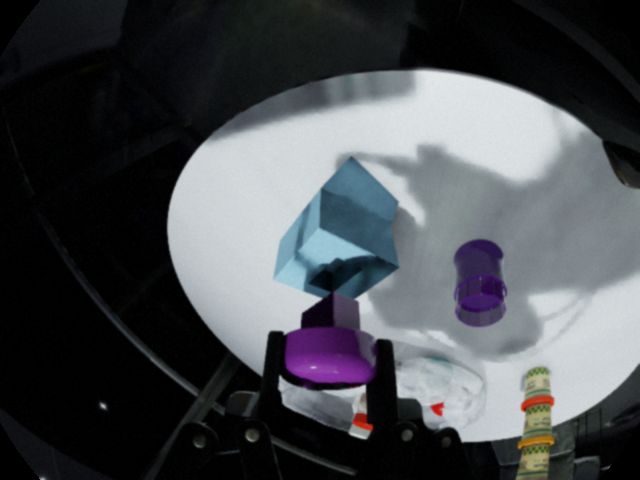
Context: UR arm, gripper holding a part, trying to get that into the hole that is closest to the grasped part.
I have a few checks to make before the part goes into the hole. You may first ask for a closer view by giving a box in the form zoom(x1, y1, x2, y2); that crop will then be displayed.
zoom(170, 210, 420, 460)
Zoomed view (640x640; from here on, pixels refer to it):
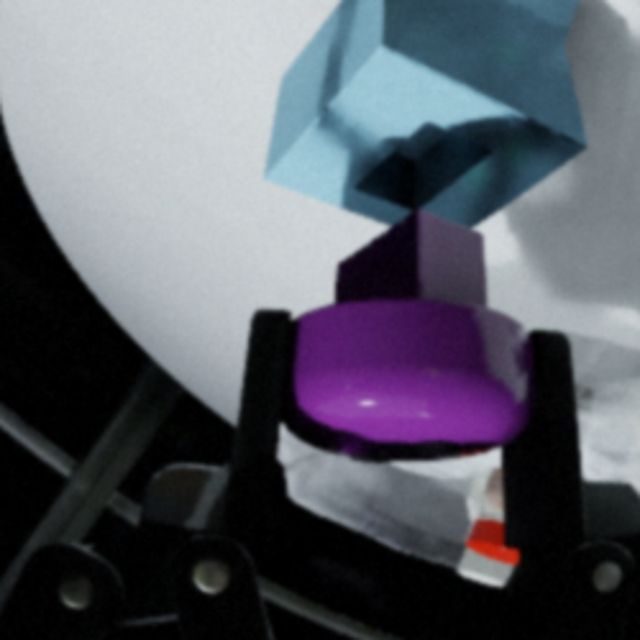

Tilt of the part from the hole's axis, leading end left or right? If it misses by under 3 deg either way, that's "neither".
neither

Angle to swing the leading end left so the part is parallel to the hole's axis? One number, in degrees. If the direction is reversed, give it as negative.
0

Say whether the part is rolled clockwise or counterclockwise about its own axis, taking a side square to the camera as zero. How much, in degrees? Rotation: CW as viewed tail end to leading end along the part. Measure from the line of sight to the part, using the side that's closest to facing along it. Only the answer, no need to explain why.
Clockwise, 36 deg

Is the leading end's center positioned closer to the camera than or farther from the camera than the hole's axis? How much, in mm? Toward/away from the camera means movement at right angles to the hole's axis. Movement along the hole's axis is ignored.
Closer, 10 mm

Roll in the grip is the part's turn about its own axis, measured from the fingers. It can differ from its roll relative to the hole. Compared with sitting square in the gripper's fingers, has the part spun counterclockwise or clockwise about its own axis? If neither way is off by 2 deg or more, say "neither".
Clockwise

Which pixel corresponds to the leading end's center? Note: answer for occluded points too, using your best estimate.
(407, 249)

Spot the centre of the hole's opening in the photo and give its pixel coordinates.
(420, 170)

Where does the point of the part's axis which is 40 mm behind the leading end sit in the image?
(403, 451)

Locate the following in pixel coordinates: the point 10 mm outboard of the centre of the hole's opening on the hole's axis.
(421, 206)

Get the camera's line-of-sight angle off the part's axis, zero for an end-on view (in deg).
61 deg

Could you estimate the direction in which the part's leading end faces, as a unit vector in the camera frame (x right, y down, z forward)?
[0.03, -0.72, 0.69]

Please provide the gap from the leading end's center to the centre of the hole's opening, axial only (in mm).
26 mm

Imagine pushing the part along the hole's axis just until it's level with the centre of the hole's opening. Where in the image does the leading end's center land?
(407, 143)

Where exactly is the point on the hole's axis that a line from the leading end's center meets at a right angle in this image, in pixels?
(421, 272)

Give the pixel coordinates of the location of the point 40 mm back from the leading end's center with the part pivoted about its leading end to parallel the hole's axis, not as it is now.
(405, 450)

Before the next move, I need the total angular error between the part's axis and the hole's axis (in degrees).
0 deg
